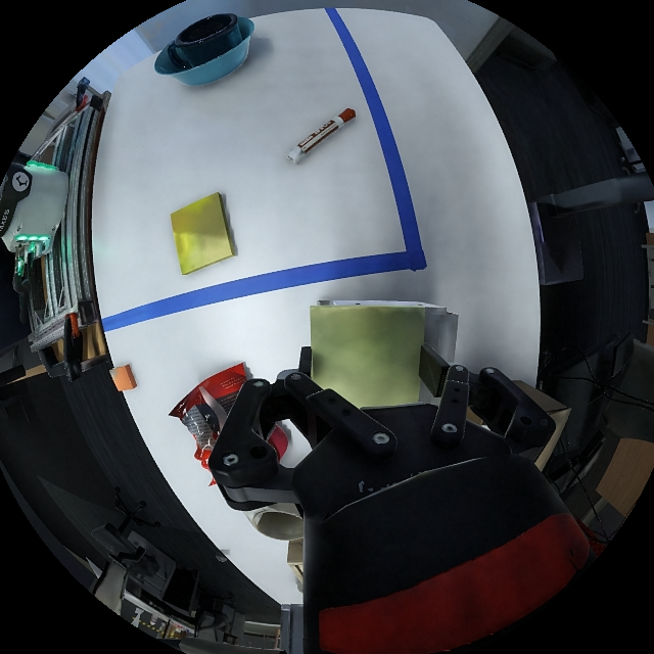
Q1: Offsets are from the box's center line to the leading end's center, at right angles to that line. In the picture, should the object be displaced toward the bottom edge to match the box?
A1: Yes
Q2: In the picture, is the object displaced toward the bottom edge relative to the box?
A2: No
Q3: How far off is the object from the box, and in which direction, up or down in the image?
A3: 22.7 mm up
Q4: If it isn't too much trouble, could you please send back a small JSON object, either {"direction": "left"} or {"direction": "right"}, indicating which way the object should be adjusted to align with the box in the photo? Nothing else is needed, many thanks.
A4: {"direction": "right"}
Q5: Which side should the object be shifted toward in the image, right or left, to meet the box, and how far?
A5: Right, 20.7 mm
